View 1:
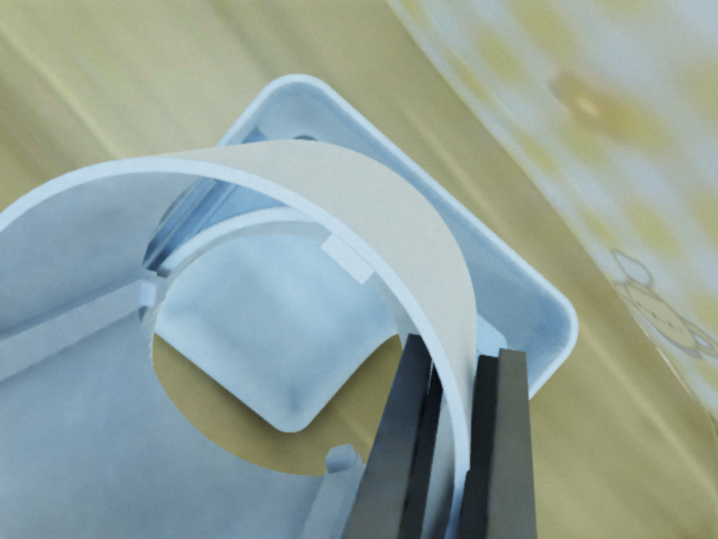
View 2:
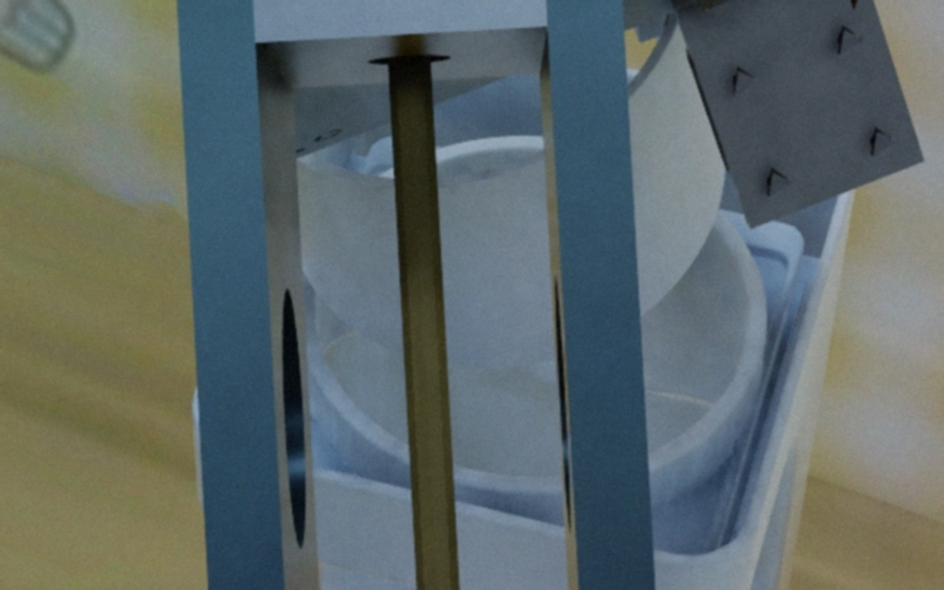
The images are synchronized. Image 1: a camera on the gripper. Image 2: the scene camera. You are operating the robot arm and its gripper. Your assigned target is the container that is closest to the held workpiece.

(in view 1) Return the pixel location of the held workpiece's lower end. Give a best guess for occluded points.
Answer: (295, 320)
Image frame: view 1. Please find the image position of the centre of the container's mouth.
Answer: (302, 366)
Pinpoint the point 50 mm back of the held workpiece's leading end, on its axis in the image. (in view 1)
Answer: (211, 412)
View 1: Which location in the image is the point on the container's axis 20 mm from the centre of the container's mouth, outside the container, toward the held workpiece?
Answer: (301, 390)
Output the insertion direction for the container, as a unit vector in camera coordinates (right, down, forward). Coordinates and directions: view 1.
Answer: [-0.07, -0.12, 0.99]
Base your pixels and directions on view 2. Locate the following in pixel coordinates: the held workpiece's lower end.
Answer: (502, 171)
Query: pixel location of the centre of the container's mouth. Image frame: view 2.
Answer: (539, 271)
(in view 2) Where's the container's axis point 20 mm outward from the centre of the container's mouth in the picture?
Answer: (543, 198)
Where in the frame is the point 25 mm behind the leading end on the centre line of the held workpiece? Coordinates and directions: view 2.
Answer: (480, 98)
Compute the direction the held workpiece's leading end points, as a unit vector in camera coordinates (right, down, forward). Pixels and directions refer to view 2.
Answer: [0.17, 0.49, 0.86]
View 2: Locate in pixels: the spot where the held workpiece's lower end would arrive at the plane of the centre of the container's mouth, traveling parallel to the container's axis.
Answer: (501, 220)
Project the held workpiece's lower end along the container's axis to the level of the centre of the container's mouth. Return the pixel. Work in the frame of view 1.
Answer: (297, 310)
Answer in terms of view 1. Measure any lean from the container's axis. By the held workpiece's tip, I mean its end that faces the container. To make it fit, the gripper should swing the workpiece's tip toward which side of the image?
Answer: Left
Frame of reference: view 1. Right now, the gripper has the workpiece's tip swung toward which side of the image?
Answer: Right
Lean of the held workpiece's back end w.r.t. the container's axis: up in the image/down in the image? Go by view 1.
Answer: Down
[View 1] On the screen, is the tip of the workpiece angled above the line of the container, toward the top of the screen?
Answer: Yes
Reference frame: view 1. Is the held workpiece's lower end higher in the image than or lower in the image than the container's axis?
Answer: Higher
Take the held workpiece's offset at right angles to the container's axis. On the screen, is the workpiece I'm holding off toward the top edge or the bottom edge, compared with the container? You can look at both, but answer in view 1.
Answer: top
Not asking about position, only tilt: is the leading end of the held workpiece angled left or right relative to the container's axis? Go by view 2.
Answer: Right
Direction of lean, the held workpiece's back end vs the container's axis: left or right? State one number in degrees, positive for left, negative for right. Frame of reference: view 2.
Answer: 10.2
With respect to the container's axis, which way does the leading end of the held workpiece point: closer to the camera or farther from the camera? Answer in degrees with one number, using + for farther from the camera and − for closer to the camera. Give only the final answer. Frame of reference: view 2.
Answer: 11.9
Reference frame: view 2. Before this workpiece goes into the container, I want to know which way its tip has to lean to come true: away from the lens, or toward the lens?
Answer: Toward the lens
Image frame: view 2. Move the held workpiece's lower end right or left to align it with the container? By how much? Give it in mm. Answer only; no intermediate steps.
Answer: Right, 8 mm
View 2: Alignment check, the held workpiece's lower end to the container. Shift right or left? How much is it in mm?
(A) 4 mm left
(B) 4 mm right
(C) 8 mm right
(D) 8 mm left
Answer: C
